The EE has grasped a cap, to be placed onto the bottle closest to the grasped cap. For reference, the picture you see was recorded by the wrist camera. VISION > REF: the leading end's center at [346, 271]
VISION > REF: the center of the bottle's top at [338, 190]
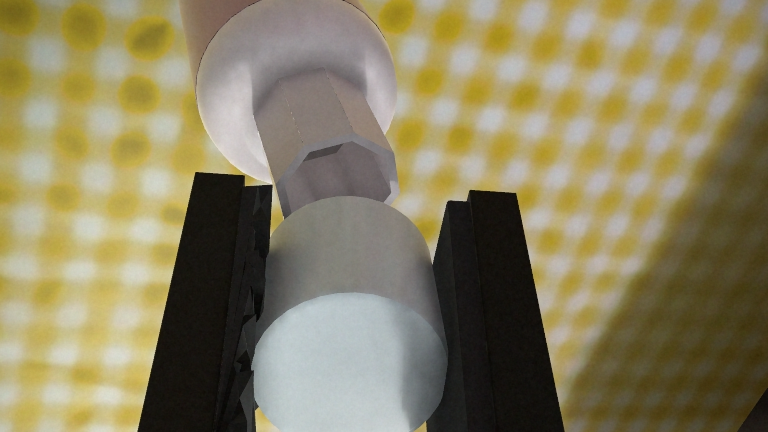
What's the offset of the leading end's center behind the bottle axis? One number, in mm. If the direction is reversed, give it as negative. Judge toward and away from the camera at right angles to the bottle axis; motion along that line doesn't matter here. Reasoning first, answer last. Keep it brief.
Leading end at [346, 271], bottle at [338, 190]
Gap along the axis ≈ 12.4 mm
Pushed straight on, it lands at [328, 223]
Its miss has a component of 27.0 px away from the viewer
Scale that way ≈ 4.96 px/mm
Offset = 27.0 / 4.96 = 5.4 mm
=> 5.4

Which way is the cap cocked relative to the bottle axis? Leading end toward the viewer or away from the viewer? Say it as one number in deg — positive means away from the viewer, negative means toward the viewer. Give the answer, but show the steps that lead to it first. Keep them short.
If it were straight, the cap would be seen about 42° from end-on
It's seen about 31° from end-on
Its rear end leans 42 - 31 = 11° toward the viewer, so its leading end points away from the viewer
=> 11

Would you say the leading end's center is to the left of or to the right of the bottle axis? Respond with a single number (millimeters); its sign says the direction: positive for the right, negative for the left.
-3.6
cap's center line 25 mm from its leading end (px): [349, 373]
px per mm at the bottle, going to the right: 6.3
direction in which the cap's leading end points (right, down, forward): [-0.05, -0.47, 0.88]
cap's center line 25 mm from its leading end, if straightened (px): [393, 389]
